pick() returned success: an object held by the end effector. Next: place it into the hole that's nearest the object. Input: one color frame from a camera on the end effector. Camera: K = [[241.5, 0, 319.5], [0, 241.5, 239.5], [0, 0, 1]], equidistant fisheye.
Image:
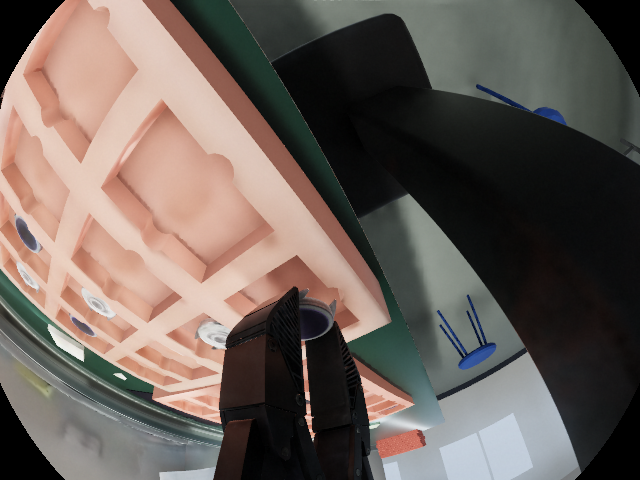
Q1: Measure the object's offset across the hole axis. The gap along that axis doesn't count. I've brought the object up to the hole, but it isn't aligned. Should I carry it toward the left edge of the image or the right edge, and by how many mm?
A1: The left edge, 2.7 mm

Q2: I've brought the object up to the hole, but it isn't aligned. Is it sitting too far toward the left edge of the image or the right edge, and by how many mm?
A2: The right edge, 2.7 mm

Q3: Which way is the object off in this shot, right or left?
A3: It's off to the right.
